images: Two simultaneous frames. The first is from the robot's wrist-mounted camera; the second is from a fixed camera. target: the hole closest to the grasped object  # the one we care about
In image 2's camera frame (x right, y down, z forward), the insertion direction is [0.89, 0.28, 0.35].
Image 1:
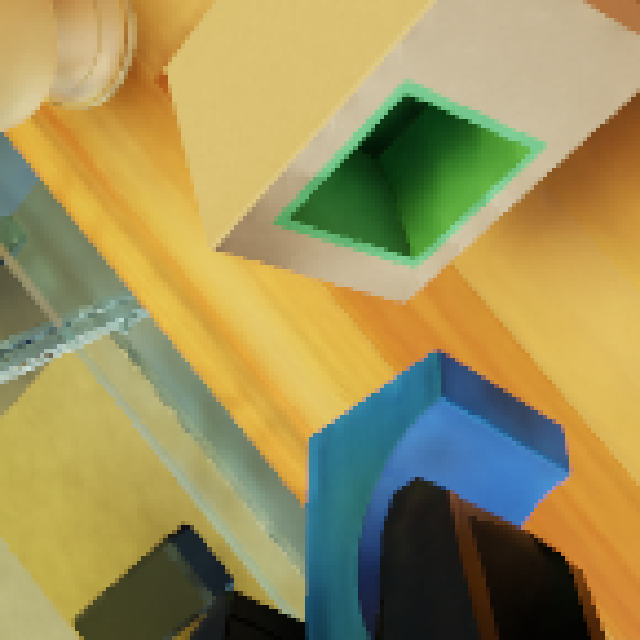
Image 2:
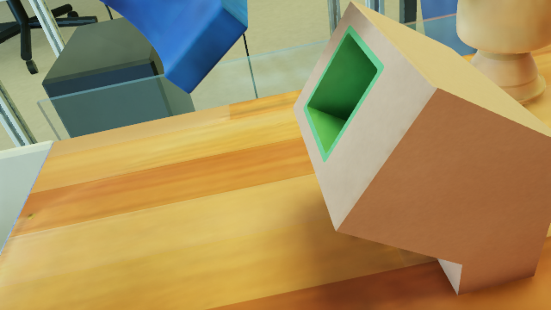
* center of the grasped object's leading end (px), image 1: [434, 430]
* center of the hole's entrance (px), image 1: [411, 184]
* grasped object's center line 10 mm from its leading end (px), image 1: [439, 483]
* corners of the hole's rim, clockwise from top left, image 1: [406, 92], [533, 149], [415, 259], [287, 219]
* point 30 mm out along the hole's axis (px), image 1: [468, 328]
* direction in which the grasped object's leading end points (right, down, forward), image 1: [-0.01, -0.71, 0.70]
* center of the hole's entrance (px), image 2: [337, 90]
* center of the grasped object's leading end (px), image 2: [220, 43]
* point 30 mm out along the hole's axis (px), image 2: [251, 56]
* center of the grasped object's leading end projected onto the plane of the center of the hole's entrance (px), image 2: [317, 82]
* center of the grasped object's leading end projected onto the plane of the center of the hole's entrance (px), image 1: [372, 253]

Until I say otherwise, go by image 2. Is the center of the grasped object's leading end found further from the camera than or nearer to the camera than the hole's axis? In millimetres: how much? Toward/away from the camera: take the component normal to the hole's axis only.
18.0 mm further

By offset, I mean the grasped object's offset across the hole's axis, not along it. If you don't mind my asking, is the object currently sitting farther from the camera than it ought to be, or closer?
farther

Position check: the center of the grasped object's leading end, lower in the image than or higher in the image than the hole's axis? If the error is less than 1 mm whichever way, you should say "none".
none

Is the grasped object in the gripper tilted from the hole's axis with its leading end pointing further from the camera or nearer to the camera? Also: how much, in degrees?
4° further

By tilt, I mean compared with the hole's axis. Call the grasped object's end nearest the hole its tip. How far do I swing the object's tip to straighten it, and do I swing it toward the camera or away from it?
4°, toward the camera

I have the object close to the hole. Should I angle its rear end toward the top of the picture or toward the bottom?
Bottom

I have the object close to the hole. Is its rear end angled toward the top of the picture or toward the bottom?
Top

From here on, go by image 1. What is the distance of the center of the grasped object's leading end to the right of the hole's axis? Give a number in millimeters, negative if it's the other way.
-10.5

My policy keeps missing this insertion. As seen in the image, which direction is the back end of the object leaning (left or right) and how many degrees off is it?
Left, 11 degrees
